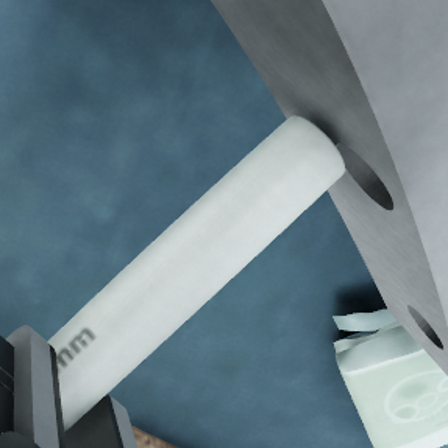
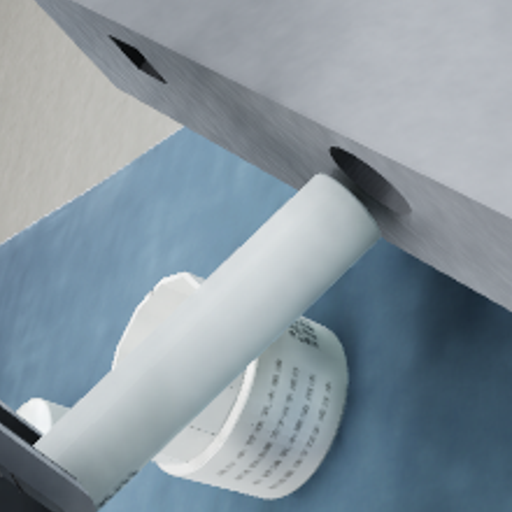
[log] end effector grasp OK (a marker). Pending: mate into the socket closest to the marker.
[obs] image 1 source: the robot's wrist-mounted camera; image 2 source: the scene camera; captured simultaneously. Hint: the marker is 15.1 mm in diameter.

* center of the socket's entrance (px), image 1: x=364, y=177
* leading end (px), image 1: x=318, y=144
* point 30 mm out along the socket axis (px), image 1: x=250, y=274
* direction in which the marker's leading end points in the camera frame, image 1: [0.73, -0.68, -0.11]
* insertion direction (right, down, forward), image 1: [0.74, -0.63, -0.22]
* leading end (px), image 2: x=349, y=204
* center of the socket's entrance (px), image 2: x=370, y=181
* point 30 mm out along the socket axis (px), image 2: x=250, y=326
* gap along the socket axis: 2.9 mm
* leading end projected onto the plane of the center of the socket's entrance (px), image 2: x=360, y=191
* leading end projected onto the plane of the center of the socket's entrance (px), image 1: x=328, y=135

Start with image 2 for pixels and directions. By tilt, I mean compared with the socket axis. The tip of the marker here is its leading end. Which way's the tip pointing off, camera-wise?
Away from the camera.

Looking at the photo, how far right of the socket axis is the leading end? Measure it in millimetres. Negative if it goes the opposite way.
-0.1

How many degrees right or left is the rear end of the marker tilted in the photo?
7° left.

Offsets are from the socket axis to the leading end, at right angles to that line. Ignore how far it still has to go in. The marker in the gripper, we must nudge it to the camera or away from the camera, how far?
To the camera, 10.7 mm.

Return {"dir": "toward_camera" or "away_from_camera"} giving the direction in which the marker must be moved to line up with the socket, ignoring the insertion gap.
{"dir": "toward_camera"}

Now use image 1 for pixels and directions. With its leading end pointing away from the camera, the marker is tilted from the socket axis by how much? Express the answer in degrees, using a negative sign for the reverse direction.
7
